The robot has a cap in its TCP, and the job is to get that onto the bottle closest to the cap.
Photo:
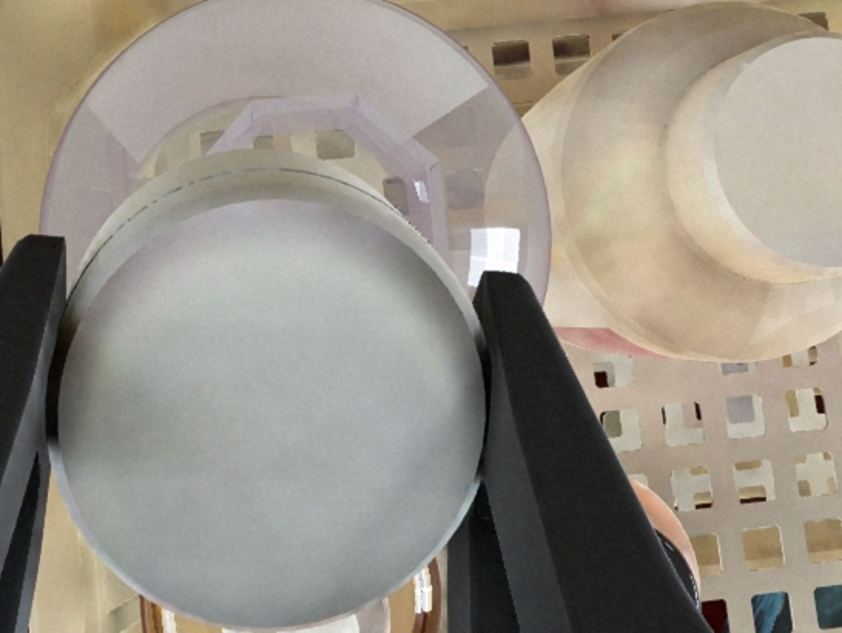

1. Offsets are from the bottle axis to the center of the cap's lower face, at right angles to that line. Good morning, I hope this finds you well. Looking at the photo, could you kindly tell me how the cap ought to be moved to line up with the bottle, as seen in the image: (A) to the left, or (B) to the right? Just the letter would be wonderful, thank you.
B

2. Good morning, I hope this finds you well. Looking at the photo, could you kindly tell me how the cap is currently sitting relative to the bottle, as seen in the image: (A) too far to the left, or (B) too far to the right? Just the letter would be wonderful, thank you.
A

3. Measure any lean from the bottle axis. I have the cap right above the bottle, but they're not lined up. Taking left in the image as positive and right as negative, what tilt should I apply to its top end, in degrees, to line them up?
2°

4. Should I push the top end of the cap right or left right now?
Left

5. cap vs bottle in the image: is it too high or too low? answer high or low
low

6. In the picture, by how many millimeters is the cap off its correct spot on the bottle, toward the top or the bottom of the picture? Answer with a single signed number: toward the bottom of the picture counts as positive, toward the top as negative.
+10.6 mm

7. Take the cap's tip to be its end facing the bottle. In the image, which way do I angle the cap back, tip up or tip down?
Tip down

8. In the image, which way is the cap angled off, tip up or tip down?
Tip up
